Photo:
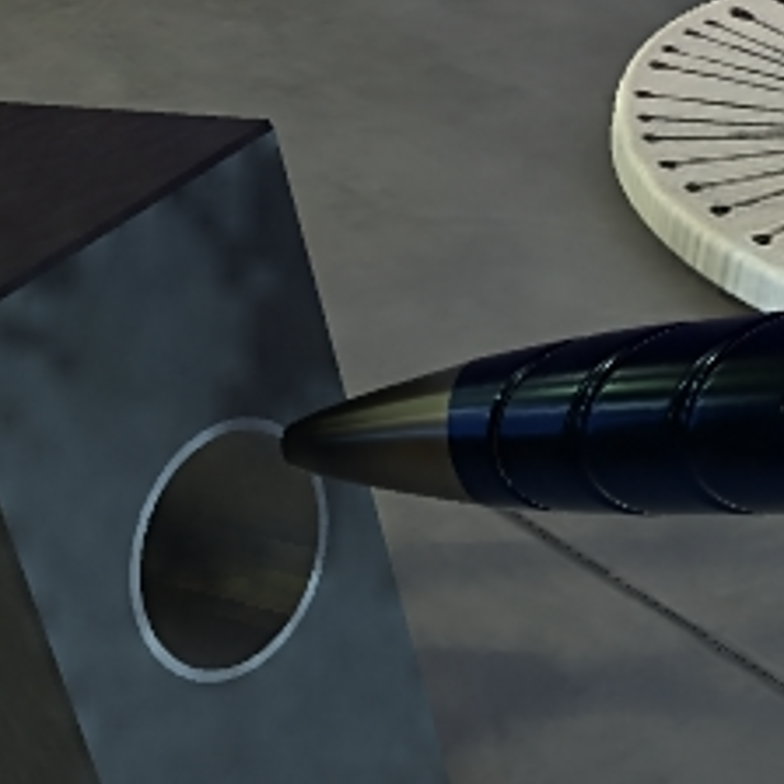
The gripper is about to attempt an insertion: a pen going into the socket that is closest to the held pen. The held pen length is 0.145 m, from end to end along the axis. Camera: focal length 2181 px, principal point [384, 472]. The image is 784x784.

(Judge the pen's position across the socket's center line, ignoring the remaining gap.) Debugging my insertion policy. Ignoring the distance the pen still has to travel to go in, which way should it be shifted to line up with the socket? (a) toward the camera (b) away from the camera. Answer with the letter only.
b
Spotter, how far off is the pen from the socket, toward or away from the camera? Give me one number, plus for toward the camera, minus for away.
+5.3 mm
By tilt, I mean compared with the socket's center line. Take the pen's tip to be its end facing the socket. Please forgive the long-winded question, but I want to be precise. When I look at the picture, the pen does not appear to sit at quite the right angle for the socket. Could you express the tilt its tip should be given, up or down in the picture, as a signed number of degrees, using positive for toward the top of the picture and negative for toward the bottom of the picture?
+12°
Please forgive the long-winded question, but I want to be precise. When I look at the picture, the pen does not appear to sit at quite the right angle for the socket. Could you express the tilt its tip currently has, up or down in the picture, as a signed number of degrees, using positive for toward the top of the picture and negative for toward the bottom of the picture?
-12°
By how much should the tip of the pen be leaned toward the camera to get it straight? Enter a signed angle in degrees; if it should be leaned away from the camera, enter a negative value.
-3°
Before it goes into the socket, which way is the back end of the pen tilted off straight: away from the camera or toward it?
The back end is tilted 3° away from the camera.
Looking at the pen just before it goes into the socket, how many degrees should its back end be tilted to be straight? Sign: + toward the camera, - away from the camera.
+3°
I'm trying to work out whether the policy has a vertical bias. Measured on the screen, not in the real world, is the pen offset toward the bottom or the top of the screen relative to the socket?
Top
